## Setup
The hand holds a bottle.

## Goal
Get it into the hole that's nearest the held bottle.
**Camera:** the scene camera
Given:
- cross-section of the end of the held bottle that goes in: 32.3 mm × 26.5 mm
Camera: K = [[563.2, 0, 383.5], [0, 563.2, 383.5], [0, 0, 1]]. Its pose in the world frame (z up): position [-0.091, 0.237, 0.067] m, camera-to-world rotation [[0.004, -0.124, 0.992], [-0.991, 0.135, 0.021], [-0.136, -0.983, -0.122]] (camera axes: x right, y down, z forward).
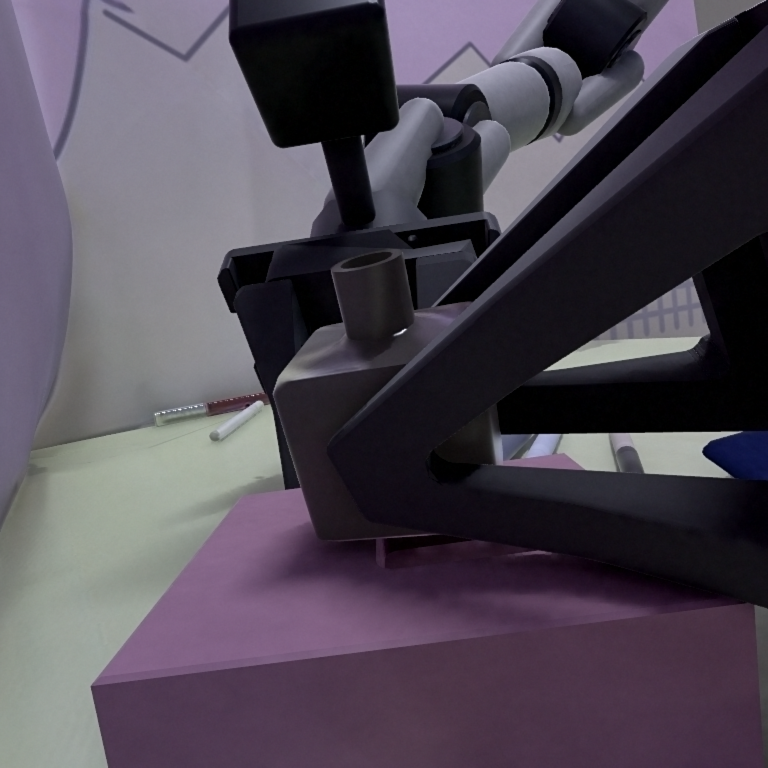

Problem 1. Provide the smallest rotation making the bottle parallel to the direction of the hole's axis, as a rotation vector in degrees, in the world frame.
[6, 15, 0]
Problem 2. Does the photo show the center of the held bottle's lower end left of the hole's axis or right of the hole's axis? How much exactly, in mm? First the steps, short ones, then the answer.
Bottom at [416, 494], hole at [478, 519]
Gap along the axis ≈ 4.9 mm
Pushed straight in, it lands at [419, 520]
Its miss has a component of 58.7 px left
Scale that way ≈ 5.58 px/mm
Offset = 58.7 / 5.58 = 10.5 mm
Answer: 10.5 mm left
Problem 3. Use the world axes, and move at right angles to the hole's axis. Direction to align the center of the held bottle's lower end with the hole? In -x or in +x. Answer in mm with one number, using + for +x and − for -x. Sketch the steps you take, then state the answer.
Move right ≈ 10.5 mm, along [-0.06, -1.00, 0.00]
Move away from the camera ≈ -2.3 mm, along [1.00, -0.06, 0.00]
x: 10.5 × -0.06 + -2.3 × 1.0 = -2.9 mm
Answer: -2.9
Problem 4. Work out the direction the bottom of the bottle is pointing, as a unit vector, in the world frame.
[0.25, -0.10, -0.96]
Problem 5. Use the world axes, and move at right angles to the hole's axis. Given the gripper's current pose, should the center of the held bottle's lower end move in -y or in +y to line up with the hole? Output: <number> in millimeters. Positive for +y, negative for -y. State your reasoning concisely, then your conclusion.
Move right ≈ 10.5 mm, along [-0.06, -1.00, 0.00]
Move away from the camera ≈ -2.3 mm, along [1.00, -0.06, 0.00]
y: 10.5 × -1.0 + -2.3 × -0.06 = -10.4 mm
Answer: -10.4
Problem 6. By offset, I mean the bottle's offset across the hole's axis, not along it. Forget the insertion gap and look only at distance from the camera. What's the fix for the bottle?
Move it toward the camera.
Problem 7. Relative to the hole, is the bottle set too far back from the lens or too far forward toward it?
Too far back from the lens, 2.3 mm.
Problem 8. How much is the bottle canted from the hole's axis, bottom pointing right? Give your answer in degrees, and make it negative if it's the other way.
5
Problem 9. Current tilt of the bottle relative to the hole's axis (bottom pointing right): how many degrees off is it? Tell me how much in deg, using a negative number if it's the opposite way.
5
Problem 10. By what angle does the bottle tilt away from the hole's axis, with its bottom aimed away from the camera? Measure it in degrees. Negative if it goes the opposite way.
15
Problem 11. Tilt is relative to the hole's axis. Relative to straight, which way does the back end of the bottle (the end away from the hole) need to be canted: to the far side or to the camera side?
Far side
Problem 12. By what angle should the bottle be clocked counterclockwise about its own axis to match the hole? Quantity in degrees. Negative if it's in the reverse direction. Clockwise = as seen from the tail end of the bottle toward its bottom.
14
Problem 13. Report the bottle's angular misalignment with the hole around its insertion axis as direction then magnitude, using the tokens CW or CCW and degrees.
CW 14
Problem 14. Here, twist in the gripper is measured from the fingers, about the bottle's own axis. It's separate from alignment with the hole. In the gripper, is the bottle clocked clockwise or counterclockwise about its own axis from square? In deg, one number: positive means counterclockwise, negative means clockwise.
1
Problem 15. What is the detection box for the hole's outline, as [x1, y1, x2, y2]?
[374, 480, 616, 571]
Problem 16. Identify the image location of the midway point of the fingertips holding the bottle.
[367, 437]
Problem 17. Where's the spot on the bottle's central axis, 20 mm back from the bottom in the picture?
[391, 396]
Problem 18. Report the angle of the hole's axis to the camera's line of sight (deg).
69
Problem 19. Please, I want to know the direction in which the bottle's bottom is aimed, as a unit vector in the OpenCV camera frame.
[0.23, 0.90, 0.36]
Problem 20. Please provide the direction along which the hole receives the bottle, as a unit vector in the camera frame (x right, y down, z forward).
[0.14, 0.98, 0.12]
